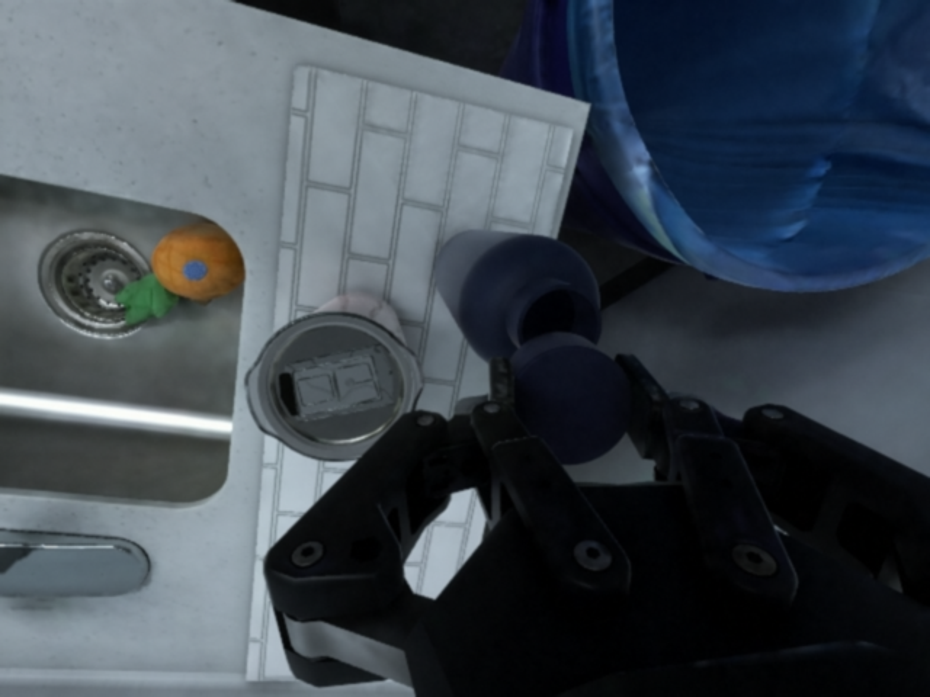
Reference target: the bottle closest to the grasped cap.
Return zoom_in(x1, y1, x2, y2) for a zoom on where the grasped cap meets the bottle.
zoom_in(420, 250, 700, 530)
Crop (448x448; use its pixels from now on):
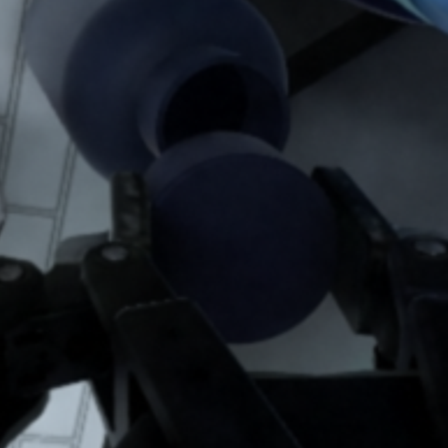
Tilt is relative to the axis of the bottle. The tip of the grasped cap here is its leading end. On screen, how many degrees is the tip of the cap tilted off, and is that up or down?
3°, down
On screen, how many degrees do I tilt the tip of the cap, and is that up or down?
3°, up
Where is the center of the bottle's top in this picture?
[224, 125]
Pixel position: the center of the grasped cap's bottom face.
[217, 215]
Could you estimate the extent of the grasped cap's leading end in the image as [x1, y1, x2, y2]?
[131, 130, 304, 295]
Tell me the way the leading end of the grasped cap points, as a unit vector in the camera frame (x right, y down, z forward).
[0.03, -0.21, 0.98]
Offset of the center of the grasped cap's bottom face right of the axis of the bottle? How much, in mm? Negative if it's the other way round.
-6
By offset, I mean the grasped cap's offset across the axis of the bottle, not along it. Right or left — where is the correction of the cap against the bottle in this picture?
Right
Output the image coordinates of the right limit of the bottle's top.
[291, 123]
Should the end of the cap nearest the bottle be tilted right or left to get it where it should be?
left
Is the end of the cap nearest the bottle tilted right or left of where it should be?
right
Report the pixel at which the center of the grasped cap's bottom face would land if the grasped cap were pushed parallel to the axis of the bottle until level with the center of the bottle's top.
[199, 196]
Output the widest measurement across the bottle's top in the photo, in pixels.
143 px
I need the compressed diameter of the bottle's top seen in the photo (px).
129 px
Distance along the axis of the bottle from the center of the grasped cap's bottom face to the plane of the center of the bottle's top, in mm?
15 mm
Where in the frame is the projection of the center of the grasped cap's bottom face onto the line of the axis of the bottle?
[244, 139]
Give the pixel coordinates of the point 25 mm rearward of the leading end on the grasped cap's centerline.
[238, 249]
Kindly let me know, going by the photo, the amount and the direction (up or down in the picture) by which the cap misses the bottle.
Down, 19 mm
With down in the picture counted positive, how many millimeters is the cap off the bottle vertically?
19 mm
